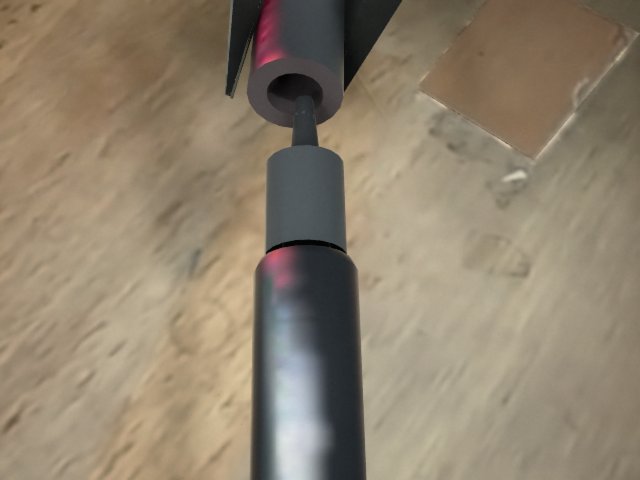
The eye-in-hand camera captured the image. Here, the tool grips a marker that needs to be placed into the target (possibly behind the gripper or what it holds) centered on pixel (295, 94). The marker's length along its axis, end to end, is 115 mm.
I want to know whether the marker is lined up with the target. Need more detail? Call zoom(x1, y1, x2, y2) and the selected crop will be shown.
zoom(170, 0, 470, 300)
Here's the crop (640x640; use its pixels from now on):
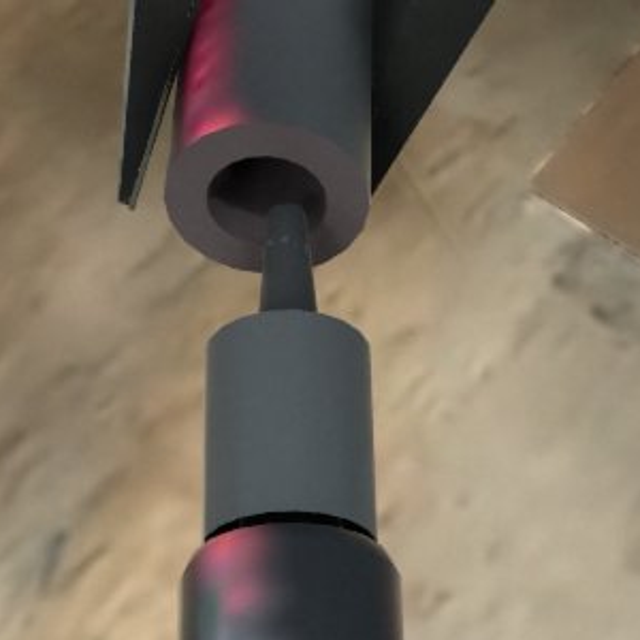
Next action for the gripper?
Tilt the marker's tail end 3° left and 8° toward the camera, pivoting on its leading end. Then slide it straight in.
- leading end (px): [286, 212]
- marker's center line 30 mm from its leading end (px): [290, 585]
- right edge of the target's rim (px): [327, 206]
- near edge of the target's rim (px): [269, 155]
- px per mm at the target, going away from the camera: 9.8
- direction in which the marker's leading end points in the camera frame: [-0.02, -0.90, 0.44]
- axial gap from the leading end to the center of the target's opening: 1 mm
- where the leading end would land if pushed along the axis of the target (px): [287, 200]
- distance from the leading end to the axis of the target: 2 mm
